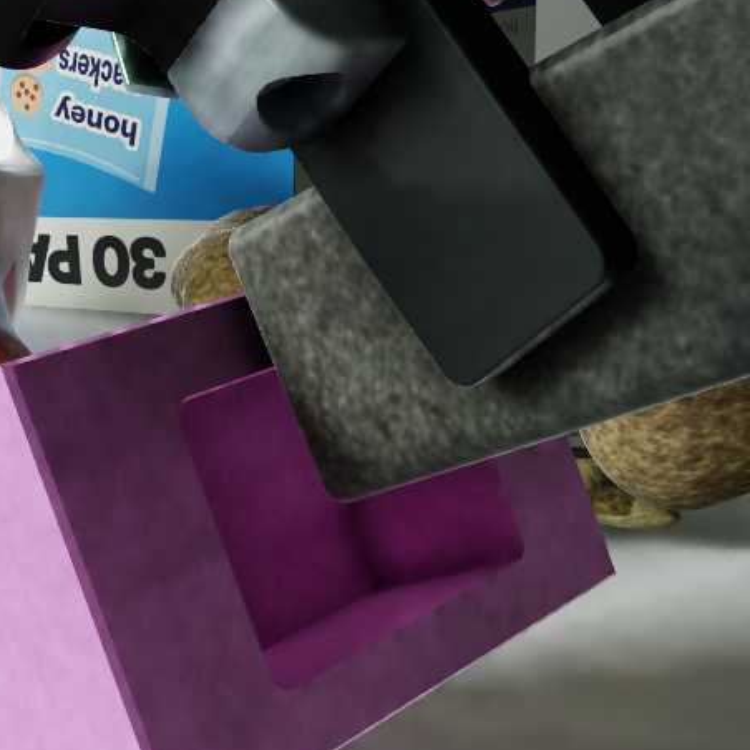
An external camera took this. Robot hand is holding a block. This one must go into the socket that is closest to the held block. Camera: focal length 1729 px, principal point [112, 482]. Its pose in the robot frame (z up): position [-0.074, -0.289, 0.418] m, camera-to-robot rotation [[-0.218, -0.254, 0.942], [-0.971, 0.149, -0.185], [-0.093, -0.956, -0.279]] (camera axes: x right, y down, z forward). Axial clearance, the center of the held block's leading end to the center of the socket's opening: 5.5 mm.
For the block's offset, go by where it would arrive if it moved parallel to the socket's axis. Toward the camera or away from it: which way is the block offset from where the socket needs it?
Away
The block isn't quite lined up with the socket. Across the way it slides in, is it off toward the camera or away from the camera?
away
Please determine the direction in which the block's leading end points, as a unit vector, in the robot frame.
[0.83, 0.42, -0.38]
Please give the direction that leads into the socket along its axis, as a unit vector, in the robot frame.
[0.77, 0.53, -0.35]
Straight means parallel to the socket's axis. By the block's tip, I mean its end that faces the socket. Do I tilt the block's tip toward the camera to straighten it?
Yes.
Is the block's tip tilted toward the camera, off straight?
No.
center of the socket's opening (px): [366, 485]
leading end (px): [418, 317]
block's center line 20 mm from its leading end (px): [548, 262]
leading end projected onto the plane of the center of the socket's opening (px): [381, 331]
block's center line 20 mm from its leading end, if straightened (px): [564, 263]
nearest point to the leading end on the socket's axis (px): [404, 475]
